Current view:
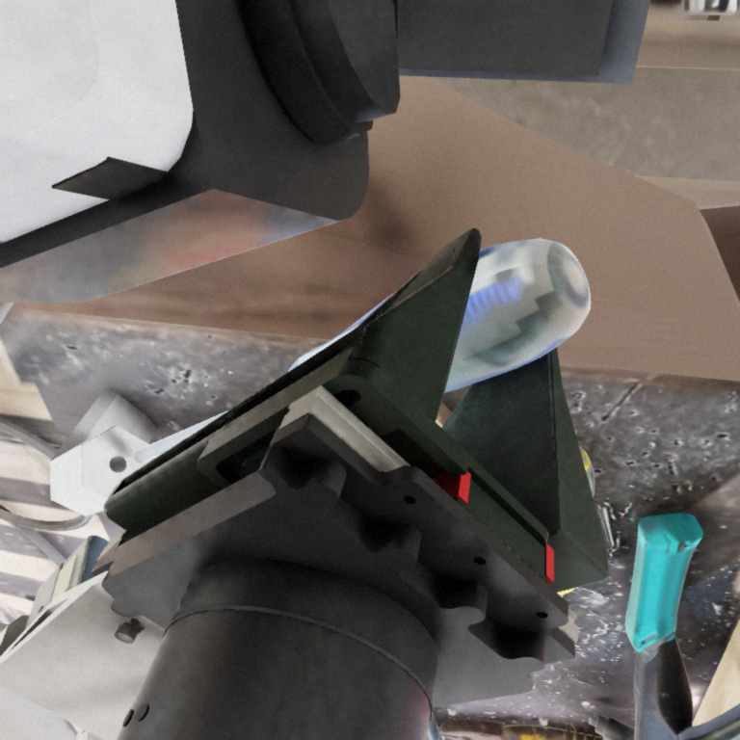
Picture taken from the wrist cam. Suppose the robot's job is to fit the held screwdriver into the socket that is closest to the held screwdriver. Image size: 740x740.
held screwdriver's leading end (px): (139, 456)
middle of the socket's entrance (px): (118, 464)
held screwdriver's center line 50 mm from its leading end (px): (187, 436)
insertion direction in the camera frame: [-0.68, 0.28, 0.68]
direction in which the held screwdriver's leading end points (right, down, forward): [-0.68, 0.28, 0.67]
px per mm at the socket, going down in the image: 2.0
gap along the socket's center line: 6.2 mm
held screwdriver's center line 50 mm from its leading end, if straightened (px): (187, 436)
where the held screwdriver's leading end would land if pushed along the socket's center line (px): (133, 459)
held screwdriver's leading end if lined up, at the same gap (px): (123, 462)
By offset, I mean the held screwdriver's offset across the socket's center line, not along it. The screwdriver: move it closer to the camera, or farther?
Closer
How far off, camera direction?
8.7 mm too far from the camera.
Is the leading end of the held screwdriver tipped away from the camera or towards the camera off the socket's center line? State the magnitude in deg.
0°
